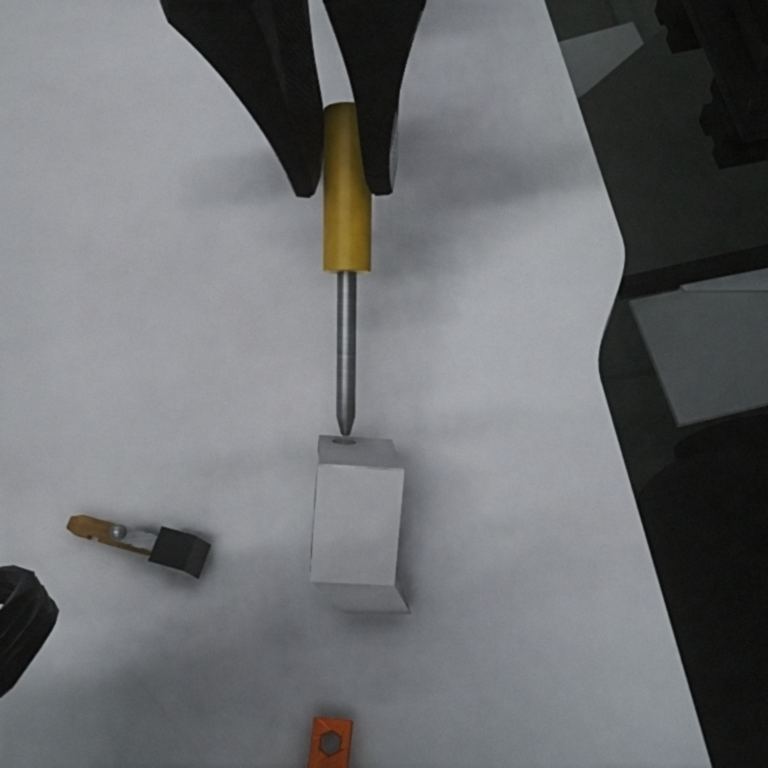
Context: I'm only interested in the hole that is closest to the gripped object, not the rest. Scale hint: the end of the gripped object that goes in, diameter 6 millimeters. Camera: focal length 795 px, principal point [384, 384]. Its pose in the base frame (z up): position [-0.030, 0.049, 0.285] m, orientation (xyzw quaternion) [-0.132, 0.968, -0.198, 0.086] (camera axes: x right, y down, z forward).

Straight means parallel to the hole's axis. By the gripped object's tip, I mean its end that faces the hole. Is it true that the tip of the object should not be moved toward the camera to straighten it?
Yes
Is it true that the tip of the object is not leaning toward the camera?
No
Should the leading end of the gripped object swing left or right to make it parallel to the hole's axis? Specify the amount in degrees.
Left, 3.8°
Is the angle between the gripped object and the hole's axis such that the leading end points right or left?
Right
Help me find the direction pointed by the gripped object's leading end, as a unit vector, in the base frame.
[-0.20, 0.87, -0.44]
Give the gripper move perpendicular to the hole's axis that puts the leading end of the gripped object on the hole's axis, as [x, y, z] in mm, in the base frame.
[-0.2, 0.8, 1.4]
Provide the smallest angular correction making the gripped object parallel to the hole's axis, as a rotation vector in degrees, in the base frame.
[-5, -3, -4]
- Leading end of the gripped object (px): [345, 435]
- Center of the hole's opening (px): [344, 441]
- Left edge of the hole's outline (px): [332, 440]
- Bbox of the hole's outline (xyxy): [332, 439, 356, 444]
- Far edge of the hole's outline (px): [344, 439]
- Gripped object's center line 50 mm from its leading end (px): [346, 275]
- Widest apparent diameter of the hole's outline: 24 px
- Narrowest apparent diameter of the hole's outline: 5 px
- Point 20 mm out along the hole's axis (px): [349, 378]
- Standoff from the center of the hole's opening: 1.7 mm
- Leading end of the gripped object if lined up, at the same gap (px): [344, 436]
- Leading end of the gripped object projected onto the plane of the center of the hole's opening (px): [345, 440]
